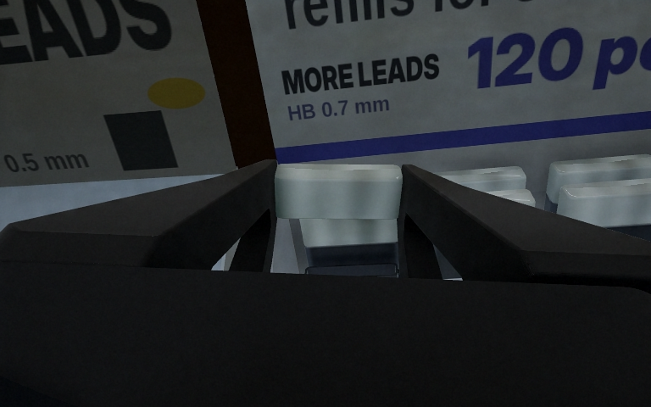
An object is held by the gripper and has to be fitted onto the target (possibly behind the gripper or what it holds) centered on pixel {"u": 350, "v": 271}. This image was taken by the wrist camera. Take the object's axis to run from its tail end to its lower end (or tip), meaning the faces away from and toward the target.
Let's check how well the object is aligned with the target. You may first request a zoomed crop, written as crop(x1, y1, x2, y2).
crop(150, 60, 480, 390)
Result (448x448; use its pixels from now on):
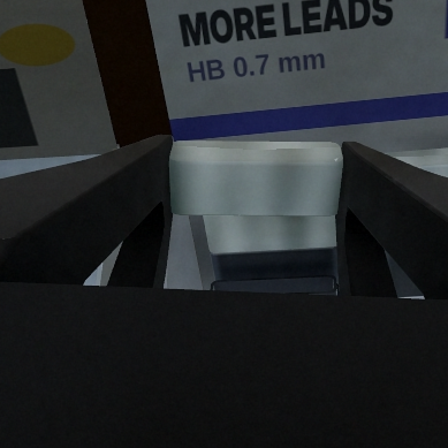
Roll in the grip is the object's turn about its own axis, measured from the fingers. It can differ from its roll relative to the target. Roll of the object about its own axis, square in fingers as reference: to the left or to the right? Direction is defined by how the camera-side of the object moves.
Right
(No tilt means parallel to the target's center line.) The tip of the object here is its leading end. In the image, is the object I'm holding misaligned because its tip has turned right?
No
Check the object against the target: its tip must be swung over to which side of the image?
Right
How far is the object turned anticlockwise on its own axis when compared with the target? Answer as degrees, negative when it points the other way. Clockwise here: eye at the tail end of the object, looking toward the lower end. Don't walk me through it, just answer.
4
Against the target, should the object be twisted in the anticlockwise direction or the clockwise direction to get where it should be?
clockwise
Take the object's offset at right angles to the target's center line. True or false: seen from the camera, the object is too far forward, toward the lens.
True
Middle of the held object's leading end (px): [254, 204]
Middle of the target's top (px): [272, 286]
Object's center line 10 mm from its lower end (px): [255, 159]
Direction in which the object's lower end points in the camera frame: [-0.01, 0.84, 0.54]
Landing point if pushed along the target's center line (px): [270, 333]
